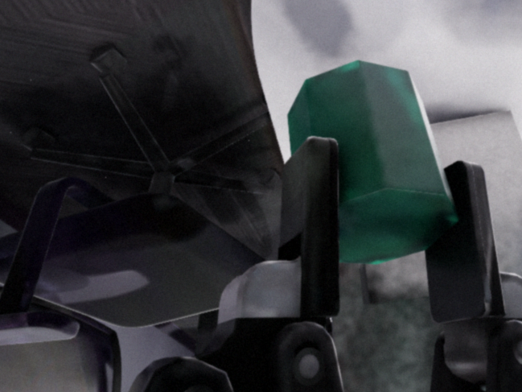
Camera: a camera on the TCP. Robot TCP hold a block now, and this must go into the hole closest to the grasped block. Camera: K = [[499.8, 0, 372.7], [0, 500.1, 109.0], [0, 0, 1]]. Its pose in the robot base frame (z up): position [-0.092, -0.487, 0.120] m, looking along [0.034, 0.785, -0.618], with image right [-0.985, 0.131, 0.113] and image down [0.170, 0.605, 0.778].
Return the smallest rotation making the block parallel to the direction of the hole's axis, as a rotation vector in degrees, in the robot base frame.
[1, 0, -12]

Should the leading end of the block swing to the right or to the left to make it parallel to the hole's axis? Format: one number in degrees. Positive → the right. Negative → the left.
-12

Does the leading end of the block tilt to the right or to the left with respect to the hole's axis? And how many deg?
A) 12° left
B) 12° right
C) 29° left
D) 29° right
B

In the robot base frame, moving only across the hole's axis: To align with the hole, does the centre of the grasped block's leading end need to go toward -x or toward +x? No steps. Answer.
-x

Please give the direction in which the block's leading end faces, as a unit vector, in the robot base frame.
[-0.20, 0.98, -0.01]

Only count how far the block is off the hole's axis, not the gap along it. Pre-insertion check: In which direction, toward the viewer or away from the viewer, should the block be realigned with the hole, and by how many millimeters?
Away from the viewer, 1 mm

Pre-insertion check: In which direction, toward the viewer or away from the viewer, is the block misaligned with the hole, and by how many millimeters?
Toward the viewer, 1 mm

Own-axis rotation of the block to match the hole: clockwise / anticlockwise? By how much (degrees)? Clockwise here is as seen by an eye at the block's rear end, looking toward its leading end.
Clockwise, 3°

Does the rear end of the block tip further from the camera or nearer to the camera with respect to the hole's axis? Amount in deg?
0°
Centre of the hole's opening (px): [412, 234]
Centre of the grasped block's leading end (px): [388, 193]
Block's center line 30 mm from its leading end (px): [352, 143]
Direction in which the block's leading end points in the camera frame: [0.33, 0.55, 0.77]

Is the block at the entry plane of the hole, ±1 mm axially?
No
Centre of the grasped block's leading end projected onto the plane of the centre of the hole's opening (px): [399, 240]
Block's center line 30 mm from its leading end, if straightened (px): [375, 137]
